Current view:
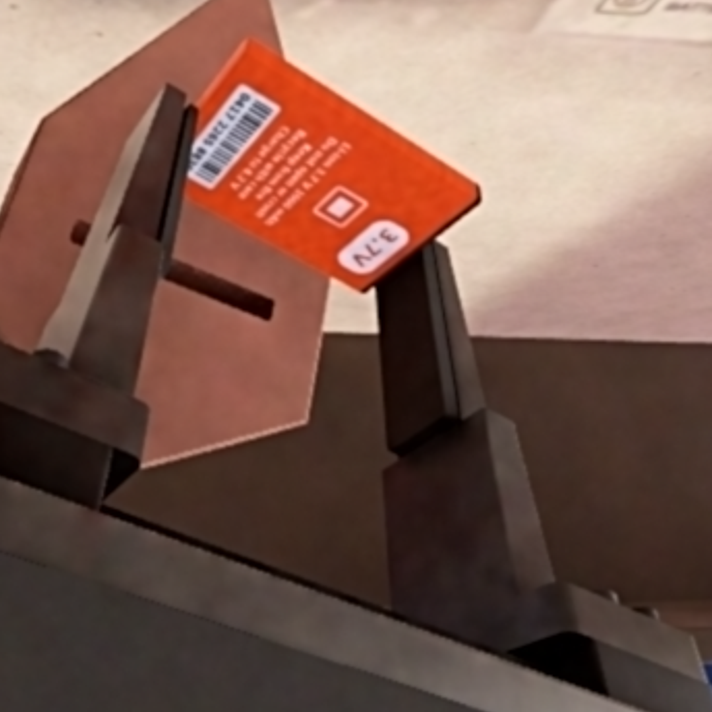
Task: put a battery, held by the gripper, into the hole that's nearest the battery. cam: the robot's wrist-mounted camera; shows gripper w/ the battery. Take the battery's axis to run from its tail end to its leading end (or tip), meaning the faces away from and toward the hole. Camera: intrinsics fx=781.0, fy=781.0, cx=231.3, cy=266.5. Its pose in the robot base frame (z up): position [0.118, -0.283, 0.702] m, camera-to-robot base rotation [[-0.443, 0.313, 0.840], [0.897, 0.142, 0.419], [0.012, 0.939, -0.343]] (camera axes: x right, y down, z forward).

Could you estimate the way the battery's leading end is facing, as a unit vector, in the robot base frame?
[0.96, -0.12, 0.26]
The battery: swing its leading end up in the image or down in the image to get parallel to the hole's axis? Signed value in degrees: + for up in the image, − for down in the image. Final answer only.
15
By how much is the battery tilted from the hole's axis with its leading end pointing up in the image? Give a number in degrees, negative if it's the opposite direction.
-15
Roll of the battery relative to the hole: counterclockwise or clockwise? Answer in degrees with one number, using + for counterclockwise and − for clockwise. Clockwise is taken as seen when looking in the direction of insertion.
-4
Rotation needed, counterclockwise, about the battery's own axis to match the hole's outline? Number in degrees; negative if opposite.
4
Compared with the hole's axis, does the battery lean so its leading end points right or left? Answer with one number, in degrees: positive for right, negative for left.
-7
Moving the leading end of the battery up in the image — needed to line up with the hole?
Yes
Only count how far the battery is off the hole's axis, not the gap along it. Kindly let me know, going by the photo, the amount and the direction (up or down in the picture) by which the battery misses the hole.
Down, 1.6 mm
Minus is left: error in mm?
4.6 mm
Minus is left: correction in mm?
-4.6 mm
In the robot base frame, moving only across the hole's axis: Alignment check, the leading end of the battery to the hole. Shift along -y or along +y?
-y
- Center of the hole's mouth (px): (177, 272)
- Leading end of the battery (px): (262, 231)
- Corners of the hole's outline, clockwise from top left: (76, 217), (275, 300), (270, 322), (68, 241)
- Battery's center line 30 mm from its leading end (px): (357, 136)
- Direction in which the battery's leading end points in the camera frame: [-0.53, 0.52, 0.67]
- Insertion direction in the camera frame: [-0.44, 0.31, 0.84]
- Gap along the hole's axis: 0.0336 m
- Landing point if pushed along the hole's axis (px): (195, 281)
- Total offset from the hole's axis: 0.0049 m
